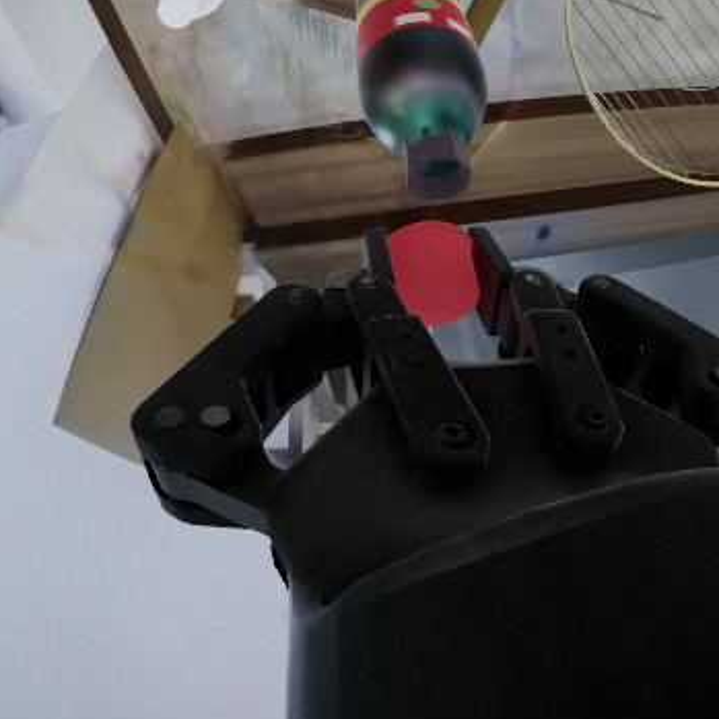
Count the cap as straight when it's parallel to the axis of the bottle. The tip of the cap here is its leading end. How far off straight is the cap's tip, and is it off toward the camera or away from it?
4°, away from the camera

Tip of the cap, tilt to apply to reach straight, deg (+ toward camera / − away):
4°

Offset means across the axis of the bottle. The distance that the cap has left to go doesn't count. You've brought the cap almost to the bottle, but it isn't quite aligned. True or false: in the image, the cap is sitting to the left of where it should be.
True
